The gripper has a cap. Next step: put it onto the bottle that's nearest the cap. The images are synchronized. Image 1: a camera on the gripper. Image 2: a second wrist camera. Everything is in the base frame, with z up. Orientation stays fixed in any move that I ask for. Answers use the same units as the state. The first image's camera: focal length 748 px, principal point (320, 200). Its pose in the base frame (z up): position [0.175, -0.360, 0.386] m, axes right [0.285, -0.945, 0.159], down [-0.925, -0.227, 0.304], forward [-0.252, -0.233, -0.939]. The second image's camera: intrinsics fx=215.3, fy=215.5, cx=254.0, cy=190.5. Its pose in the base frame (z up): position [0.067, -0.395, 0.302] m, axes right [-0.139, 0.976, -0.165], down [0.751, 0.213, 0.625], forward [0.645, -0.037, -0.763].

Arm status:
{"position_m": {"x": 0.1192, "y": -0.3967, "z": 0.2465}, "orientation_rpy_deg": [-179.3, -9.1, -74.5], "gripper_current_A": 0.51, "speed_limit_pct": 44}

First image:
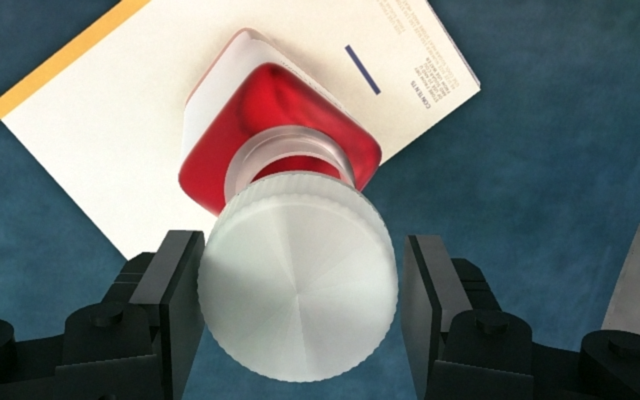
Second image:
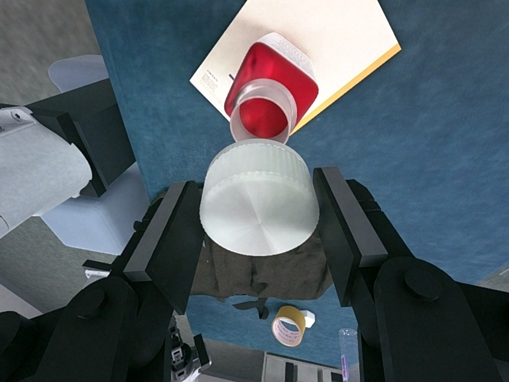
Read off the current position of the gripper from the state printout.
{"x": 0.1192, "y": -0.3967, "z": 0.2465}
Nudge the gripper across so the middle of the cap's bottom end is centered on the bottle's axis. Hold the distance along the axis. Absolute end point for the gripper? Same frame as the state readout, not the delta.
{"x": 0.1165, "y": -0.4036, "z": 0.2465}
